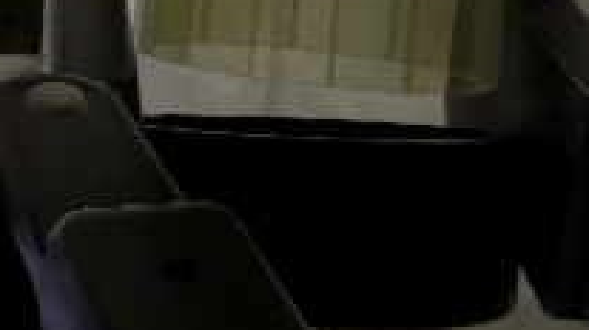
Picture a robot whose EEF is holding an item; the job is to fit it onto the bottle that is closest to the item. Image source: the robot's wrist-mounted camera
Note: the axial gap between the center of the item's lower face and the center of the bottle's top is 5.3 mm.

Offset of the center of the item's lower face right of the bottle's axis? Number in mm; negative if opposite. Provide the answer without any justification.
0

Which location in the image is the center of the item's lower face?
[306, 125]

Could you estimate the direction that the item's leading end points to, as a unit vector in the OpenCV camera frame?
[0.04, -0.99, 0.12]

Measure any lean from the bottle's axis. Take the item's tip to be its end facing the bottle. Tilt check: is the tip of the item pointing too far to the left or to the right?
left

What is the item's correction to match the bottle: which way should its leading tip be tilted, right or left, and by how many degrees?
Right, 3 degrees

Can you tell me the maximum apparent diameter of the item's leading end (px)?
426

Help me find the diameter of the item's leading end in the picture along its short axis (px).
22

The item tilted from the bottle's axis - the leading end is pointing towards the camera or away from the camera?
towards

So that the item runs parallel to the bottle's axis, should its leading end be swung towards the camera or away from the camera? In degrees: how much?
7 degrees away

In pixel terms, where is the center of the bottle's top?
[311, 70]

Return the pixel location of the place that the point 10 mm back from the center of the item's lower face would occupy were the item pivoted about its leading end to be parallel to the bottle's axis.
[297, 230]

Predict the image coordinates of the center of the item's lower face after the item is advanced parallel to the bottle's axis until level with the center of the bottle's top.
[310, 70]

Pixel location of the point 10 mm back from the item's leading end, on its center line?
[304, 230]

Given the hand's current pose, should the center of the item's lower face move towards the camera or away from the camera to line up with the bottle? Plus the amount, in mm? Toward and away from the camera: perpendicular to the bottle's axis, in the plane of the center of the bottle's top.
Hard to tell from this view: somewhere between 8 mm towards and 3 mm away. A closer look or another angle would help.

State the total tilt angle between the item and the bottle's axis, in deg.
8
